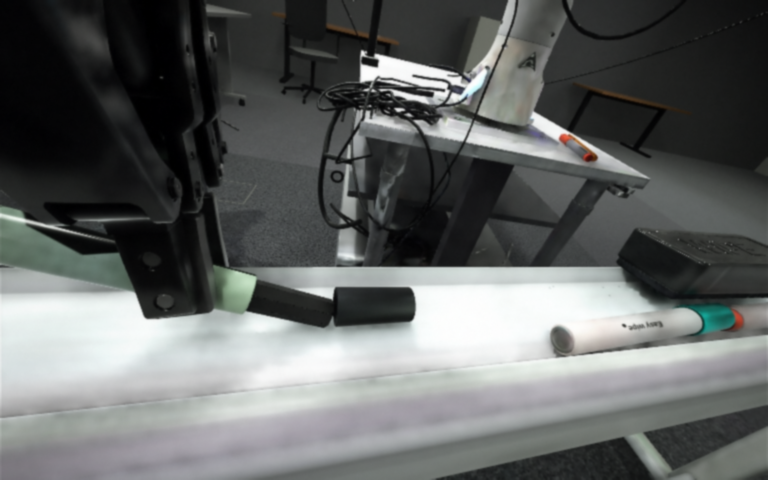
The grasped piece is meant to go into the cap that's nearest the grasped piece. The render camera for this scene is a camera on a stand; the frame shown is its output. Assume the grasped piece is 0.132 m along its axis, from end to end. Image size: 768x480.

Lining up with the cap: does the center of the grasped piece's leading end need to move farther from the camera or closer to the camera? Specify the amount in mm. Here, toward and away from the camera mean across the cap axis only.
Unclear from this view: probably between 4 mm closer and 12 mm farther. I'd look again from closer, or from another side.

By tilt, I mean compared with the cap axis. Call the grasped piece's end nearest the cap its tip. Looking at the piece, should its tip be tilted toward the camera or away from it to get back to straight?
toward

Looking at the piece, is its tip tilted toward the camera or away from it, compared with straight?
away

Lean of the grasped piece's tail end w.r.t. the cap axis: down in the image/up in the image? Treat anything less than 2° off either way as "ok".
up

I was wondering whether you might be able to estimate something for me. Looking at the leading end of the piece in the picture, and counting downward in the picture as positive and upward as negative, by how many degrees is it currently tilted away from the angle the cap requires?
+14.6°

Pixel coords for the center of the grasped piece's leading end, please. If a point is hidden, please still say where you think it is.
[327, 313]

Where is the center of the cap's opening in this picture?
[334, 306]

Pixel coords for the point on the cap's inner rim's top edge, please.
[334, 290]

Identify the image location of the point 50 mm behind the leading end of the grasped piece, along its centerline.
[215, 286]

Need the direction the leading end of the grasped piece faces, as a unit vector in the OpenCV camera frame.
[0.83, 0.33, 0.46]

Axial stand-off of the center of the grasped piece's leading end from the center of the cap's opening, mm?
3 mm

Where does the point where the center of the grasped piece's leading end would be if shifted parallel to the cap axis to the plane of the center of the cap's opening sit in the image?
[334, 313]
